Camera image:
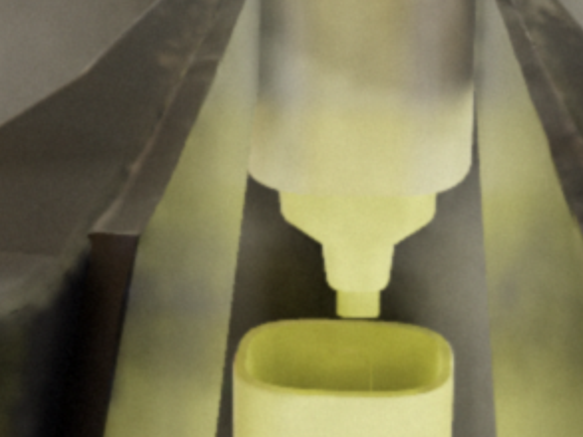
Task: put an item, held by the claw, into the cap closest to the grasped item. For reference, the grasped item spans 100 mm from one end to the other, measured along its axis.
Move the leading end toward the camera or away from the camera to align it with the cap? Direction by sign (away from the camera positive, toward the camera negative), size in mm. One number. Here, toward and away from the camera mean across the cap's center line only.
-4.2

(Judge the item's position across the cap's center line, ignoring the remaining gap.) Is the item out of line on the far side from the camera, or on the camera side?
On the far side from the camera, 4.2 mm.

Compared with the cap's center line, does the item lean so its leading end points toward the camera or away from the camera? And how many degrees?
away, 16°

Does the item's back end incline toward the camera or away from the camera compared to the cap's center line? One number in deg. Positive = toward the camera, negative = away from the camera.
+16

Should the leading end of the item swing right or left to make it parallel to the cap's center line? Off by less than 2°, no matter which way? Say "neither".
neither
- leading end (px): (358, 313)
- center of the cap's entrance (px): (343, 356)
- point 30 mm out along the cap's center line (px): (346, 93)
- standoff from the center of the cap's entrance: 2.7 mm
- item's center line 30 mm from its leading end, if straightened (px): (361, 55)
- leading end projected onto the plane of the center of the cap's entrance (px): (357, 336)
